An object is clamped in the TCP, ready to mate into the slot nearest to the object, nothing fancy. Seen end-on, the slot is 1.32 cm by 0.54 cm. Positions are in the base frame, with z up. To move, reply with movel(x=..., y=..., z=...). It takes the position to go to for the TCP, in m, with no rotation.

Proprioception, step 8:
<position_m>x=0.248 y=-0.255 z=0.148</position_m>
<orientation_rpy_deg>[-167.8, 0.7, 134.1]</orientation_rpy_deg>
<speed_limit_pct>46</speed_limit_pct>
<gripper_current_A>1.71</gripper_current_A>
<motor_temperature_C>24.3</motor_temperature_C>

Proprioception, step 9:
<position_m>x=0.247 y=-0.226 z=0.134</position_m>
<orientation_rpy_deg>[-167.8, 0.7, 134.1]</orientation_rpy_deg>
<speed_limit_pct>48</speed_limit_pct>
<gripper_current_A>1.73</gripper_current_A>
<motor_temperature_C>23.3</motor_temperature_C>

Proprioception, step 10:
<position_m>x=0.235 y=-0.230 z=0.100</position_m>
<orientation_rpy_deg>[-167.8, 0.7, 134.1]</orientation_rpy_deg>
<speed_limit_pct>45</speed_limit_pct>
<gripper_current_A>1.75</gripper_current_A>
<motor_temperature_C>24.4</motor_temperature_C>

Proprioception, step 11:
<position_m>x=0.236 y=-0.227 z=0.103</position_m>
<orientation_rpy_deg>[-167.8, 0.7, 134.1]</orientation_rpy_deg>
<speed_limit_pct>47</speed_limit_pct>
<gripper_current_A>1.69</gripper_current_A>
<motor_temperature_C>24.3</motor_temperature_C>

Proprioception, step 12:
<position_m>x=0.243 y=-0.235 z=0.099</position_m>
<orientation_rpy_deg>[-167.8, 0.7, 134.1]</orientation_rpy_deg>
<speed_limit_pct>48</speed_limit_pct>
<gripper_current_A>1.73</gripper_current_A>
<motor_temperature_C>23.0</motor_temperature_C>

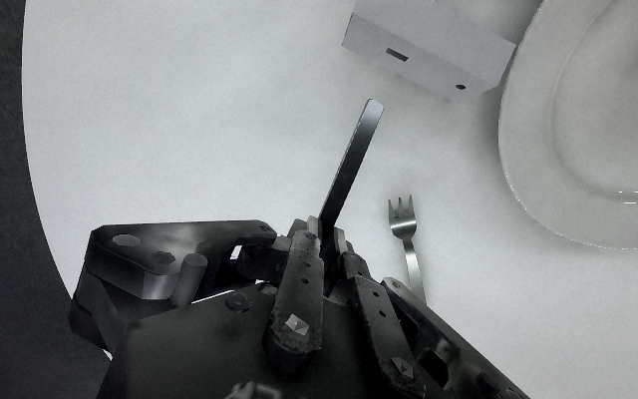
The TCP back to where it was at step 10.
movel(x=0.235, y=-0.230, z=0.100)
